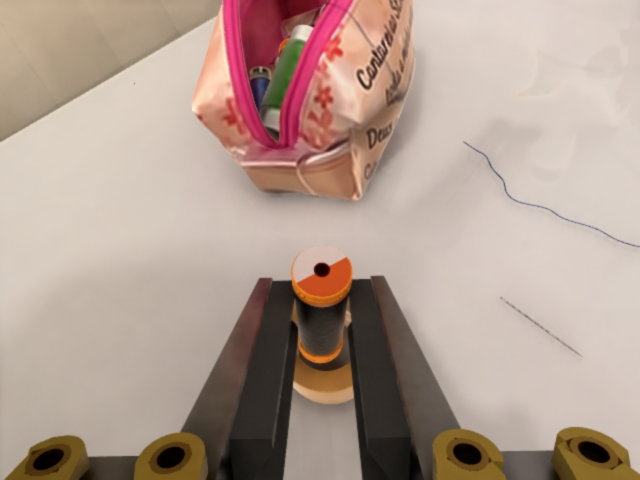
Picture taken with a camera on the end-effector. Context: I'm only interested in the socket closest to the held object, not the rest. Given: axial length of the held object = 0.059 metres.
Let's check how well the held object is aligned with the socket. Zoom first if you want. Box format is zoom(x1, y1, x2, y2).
zoom(230, 220, 400, 390)
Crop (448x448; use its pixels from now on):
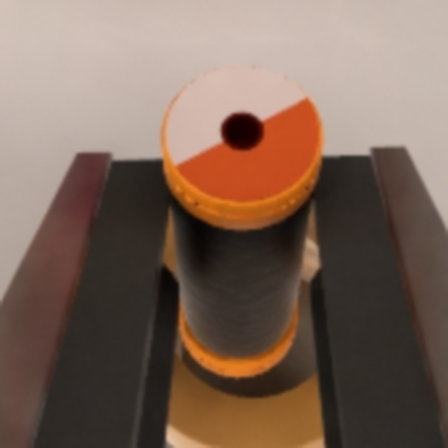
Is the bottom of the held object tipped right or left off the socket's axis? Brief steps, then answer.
Bottom at [238, 320]
50 mm back along its center line: [241, 167]
If it were straight, that would be at [200, 175]
The difference has a component of 41.8 px right
At about 8.78 px/mm, that's 41.8 / 8.78 = 4.8 mm
Its tail end leans asin(4.8 / 50) = 6° that way, so its bottom points left
=> left
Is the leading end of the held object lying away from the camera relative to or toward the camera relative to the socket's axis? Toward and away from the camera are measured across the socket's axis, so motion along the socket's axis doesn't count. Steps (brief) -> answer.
Bottom at [238, 320], socket at [252, 305]
Gap along the axis ≈ 2.7 mm
Pushed straight in, it lands at [239, 326]
Its miss has a component of 17.4 px toward the camera
Scale that way ≈ 6.27 px/mm
Offset = 17.4 / 6.27 = 2.8 mm
=> toward
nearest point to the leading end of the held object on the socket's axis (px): [251, 299]
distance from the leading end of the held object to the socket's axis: 3.9 mm
